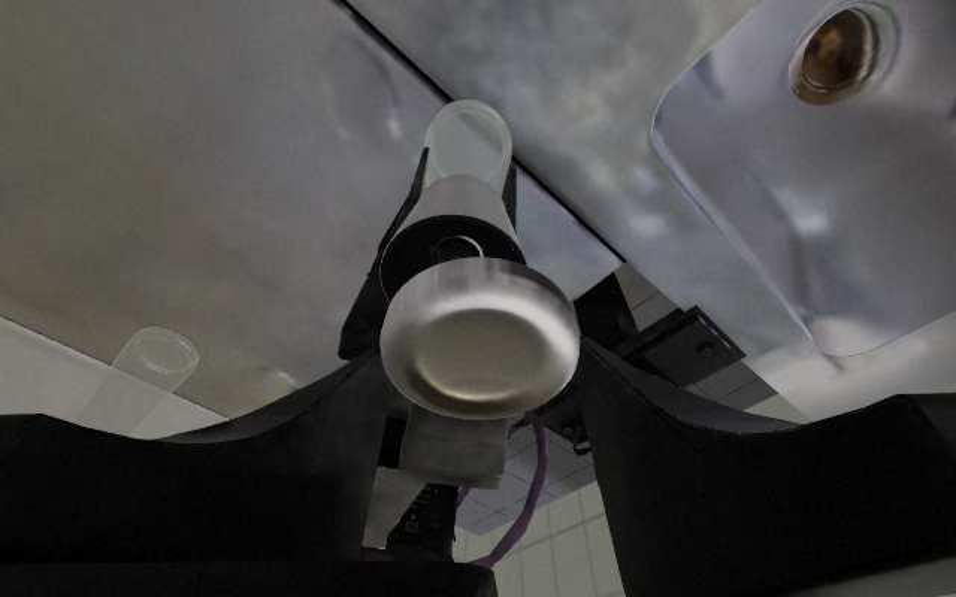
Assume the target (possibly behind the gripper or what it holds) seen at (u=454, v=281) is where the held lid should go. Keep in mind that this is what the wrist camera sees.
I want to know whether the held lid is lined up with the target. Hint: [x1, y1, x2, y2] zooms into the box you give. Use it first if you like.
[320, 120, 650, 450]
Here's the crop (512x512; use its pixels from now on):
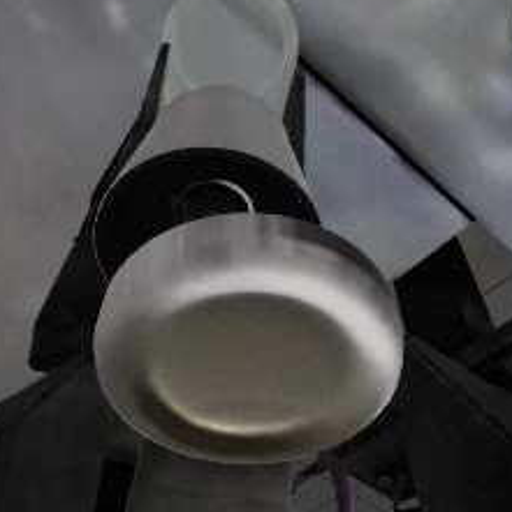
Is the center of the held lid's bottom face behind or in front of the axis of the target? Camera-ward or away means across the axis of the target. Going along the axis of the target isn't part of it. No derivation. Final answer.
In front
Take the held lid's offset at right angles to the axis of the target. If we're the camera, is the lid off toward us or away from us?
toward us
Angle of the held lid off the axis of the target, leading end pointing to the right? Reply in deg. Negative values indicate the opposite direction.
-1
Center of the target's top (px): (209, 250)
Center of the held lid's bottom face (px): (248, 334)
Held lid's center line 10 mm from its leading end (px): (248, 368)
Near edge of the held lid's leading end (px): (259, 212)
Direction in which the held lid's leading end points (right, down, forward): [0.00, -0.63, 0.78]
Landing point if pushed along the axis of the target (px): (250, 240)
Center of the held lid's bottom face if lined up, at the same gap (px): (199, 345)
